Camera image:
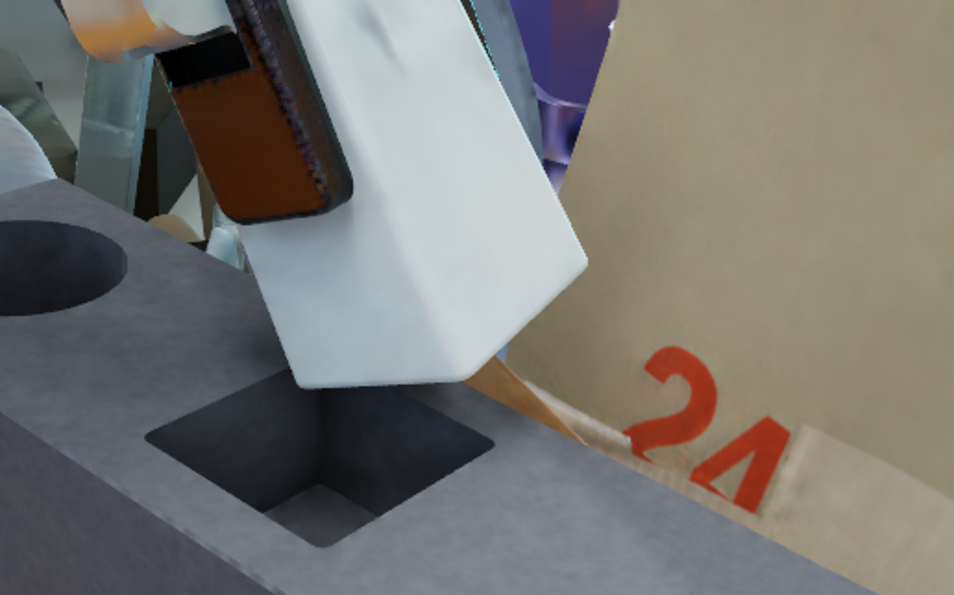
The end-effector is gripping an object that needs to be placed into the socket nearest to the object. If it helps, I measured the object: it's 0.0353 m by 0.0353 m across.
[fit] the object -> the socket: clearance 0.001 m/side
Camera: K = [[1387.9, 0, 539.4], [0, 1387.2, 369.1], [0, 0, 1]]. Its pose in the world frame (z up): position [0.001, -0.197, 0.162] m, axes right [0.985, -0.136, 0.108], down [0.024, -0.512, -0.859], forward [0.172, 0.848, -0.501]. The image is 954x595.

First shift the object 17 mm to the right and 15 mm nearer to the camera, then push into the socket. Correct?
No. That move goes the wrong way. Tilt the object's top 26 deg to the right and 8 deg nearer to the camera, pivoting on its lower end. Twist it 5 deg clockwise, as seen from its top. Shift the object 17 mm to the left and 15 mm nearer to the camera. Then push it straight in.

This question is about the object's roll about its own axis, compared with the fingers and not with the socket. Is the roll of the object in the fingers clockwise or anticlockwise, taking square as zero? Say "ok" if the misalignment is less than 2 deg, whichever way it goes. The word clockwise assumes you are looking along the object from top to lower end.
ok

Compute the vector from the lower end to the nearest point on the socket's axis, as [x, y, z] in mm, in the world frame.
[-18.4, -13.5, 0.0]

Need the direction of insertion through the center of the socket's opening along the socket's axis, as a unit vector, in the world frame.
[0.00, 0.00, -1.00]

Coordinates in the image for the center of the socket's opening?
[323, 440]

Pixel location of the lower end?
[446, 328]

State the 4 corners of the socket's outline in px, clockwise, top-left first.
[138, 436], [324, 351], [500, 443], [322, 551]

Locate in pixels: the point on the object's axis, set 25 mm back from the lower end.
[381, 181]

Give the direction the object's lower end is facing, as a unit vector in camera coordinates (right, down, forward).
[0.35, 0.85, 0.38]

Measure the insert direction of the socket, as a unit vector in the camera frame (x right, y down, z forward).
[-0.11, 0.86, 0.50]

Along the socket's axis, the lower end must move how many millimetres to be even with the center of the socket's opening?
12 mm

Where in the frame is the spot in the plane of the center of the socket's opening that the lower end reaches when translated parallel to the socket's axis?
[440, 394]

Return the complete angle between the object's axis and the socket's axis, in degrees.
28
